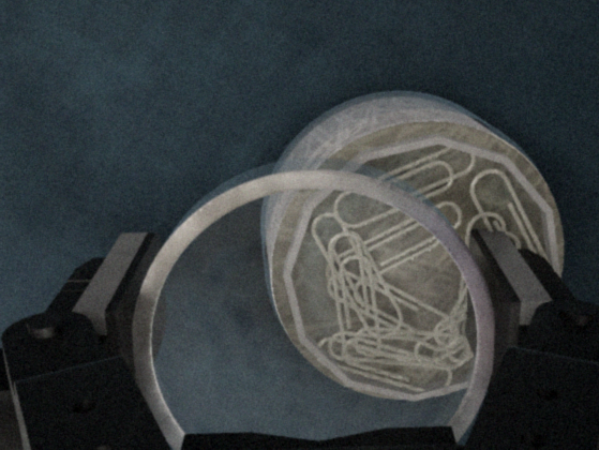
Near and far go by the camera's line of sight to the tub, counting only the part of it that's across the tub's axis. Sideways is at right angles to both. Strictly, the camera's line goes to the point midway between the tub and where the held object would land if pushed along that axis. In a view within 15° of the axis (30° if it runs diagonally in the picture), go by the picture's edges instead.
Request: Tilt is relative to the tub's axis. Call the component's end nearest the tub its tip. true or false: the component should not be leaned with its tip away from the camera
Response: true

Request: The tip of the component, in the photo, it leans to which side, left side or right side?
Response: right

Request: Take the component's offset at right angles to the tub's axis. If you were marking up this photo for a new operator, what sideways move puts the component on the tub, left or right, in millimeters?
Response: Right, 22.5 mm
